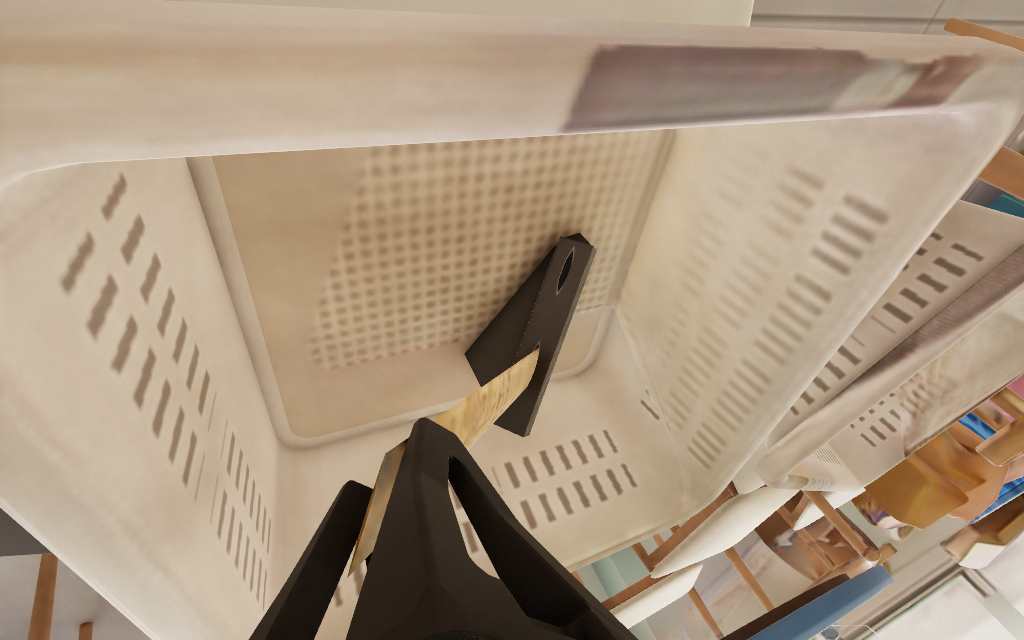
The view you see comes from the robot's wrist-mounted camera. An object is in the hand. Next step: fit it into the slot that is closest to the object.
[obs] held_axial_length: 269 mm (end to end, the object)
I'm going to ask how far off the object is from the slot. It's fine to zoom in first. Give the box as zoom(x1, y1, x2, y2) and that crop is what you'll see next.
zoom(470, 290, 600, 420)
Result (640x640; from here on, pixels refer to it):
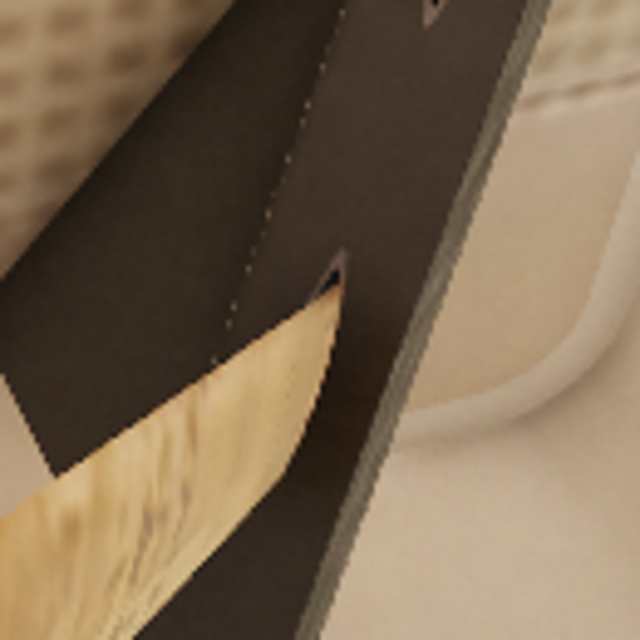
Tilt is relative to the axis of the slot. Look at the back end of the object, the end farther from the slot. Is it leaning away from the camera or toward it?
Toward it
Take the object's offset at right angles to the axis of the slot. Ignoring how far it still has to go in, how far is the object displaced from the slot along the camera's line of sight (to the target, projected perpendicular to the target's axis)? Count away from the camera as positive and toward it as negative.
-3.1 mm
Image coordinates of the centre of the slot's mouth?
[301, 369]
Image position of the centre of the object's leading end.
[310, 381]
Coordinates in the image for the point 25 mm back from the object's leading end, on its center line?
[285, 404]
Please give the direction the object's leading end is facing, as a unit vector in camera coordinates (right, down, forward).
[0.19, -0.04, 0.98]
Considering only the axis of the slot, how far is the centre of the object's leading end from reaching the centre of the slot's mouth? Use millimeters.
Unclear from this far: about 0 to 10 mm. A closer look would settle it.
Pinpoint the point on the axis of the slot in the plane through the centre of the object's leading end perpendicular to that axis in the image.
[292, 367]
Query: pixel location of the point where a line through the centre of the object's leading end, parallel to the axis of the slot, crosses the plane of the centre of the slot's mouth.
[319, 382]
